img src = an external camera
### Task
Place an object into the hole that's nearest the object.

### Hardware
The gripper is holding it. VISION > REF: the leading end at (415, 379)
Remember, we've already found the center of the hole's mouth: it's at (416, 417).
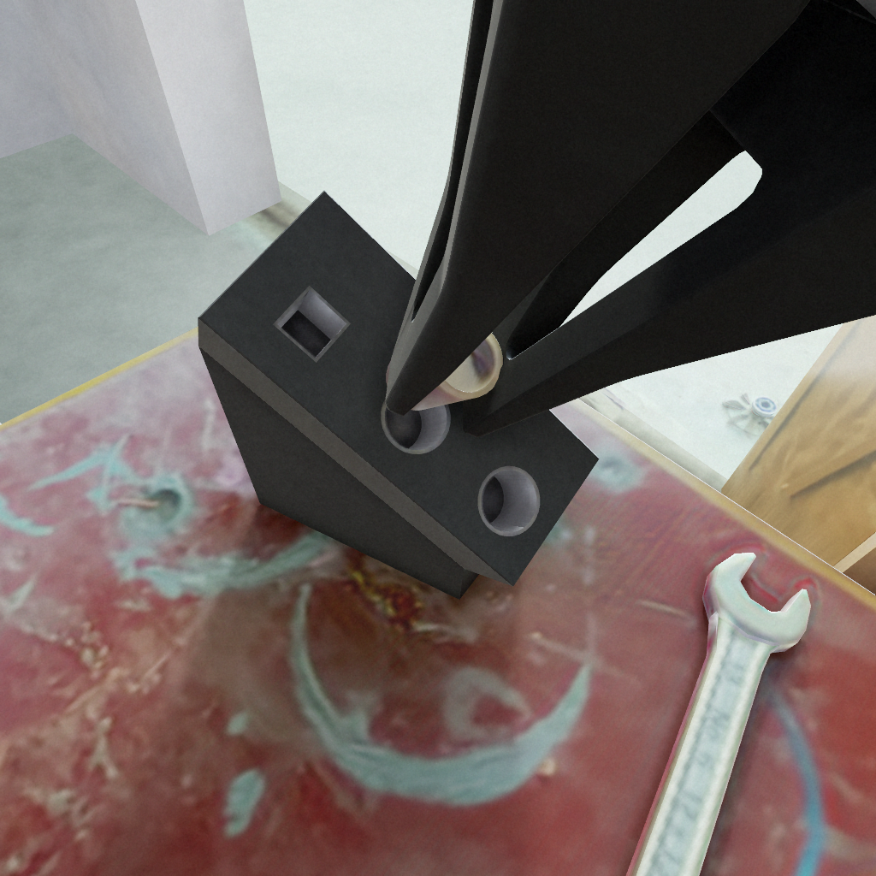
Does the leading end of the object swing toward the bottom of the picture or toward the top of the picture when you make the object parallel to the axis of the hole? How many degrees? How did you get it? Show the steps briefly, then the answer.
Leading end at (415, 379)
20 mm back along its center line: (452, 365)
If it were straight, that would be at (452, 363)
The difference has a component of 2.1 px toward the bottom of the picture
At about 5.61 px/mm, that's 2.1 / 5.61 = 0.4 mm
Its back end leans asin(0.4 / 20) = 1° that way, so its leading end points toward the top of the picture
Final answer: Down, 1°
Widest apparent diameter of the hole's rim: 66 px
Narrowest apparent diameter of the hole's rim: 61 px
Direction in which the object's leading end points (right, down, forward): [-0.36, 0.03, 0.93]
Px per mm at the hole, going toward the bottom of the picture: 4.7
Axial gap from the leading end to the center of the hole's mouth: 2.2 mm
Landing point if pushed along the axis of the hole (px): (412, 380)
